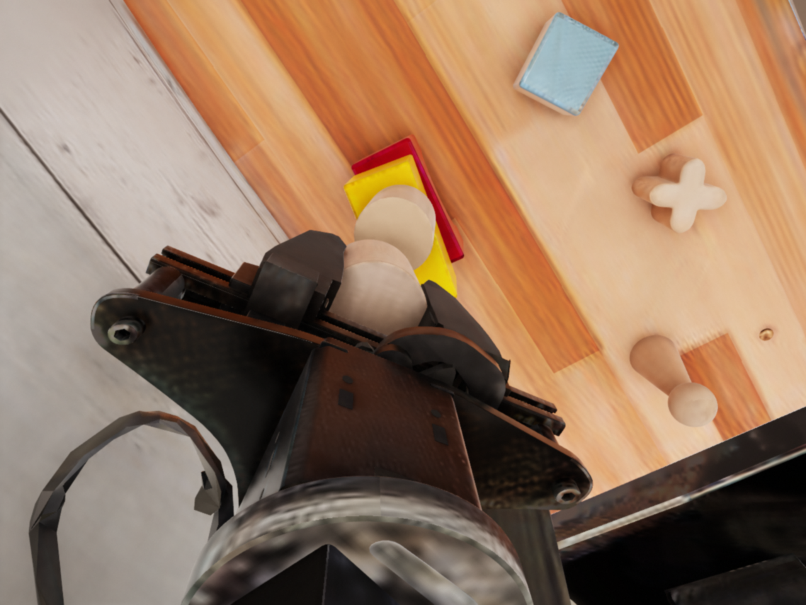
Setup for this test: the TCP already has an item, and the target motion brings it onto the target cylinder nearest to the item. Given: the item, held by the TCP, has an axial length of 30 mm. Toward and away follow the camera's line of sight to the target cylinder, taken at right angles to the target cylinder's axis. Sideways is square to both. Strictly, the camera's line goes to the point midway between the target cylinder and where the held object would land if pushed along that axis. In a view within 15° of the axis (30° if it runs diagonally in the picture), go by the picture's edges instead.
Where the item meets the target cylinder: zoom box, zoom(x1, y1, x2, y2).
zoom(290, 190, 490, 390)
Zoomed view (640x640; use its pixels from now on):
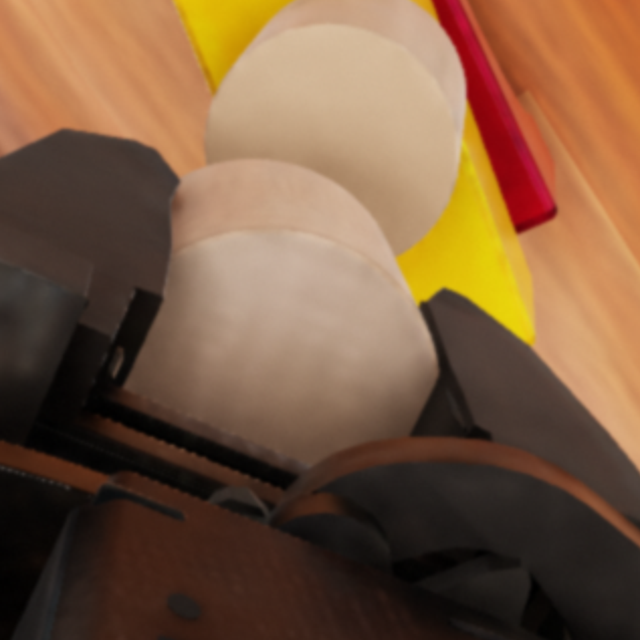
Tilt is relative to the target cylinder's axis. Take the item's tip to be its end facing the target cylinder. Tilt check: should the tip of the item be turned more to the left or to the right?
right
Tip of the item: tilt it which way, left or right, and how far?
8° to the right
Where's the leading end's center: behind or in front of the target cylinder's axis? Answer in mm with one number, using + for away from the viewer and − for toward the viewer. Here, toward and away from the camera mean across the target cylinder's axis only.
+11
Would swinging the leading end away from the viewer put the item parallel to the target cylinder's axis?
no
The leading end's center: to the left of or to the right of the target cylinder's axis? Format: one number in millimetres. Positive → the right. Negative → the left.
-1
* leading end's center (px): (252, 302)
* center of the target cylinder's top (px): (330, 152)
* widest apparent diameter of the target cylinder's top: 258 px
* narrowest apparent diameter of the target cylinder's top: 249 px
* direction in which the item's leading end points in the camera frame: [-0.10, -0.30, 0.95]
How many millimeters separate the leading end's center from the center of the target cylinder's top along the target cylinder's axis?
Can't tell exactly when looking along the axis: probably 15 to 35 mm. A side view would help.
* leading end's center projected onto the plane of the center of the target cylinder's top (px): (284, 232)
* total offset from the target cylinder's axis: 11 mm
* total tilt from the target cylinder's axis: 11 degrees
